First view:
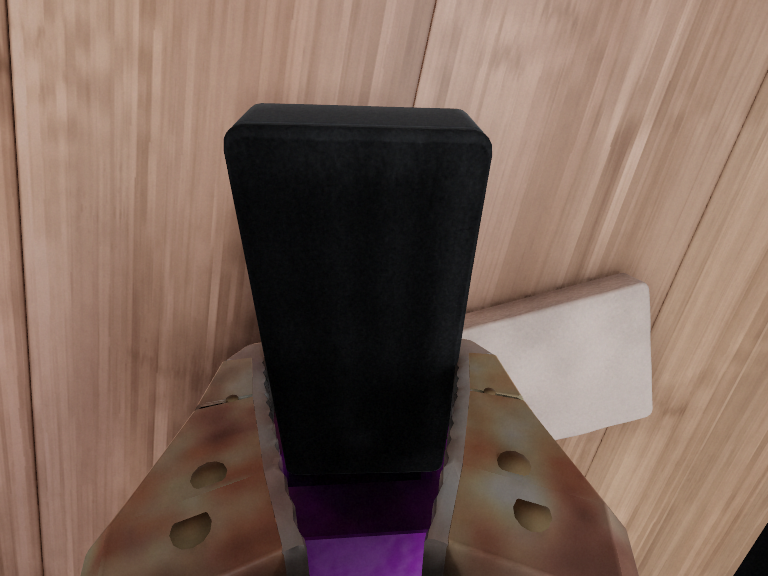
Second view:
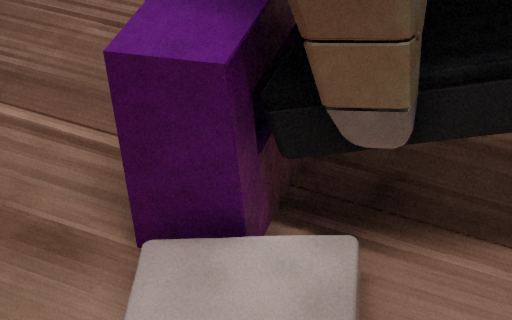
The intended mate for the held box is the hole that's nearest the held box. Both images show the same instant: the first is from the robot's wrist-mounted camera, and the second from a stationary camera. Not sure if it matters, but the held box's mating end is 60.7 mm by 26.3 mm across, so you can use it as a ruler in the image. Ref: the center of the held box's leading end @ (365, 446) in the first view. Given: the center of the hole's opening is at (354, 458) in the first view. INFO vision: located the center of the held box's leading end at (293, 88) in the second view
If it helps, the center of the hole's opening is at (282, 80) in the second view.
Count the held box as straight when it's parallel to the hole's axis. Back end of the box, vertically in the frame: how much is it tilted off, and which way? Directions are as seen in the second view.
12.9°, up
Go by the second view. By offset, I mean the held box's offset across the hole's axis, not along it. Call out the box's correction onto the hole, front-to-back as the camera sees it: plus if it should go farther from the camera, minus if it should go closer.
+4.0 mm
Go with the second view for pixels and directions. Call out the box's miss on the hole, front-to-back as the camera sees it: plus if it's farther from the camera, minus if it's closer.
-4.0 mm
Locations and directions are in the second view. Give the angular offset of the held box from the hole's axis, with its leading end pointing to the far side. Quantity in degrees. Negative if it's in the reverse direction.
8.7
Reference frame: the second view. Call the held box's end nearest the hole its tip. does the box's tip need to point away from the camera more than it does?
no
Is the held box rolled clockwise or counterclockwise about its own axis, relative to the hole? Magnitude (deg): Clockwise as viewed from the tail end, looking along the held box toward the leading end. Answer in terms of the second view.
clockwise, 1.5 degrees
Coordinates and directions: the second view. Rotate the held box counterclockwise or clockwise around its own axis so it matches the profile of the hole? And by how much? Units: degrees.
counterclockwise, 1.5 degrees
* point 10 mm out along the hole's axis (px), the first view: (353, 438)
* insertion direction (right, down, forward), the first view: [0.00, 0.94, 0.33]
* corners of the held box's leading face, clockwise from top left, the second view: (306, 22), (326, 80), (279, 159), (255, 97)
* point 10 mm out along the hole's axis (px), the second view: (307, 83)
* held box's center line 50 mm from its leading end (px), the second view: (419, 70)
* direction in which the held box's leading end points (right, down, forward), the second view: [-0.88, 0.10, 0.46]
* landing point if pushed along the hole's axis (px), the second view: (278, 86)
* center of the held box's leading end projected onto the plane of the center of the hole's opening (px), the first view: (365, 457)
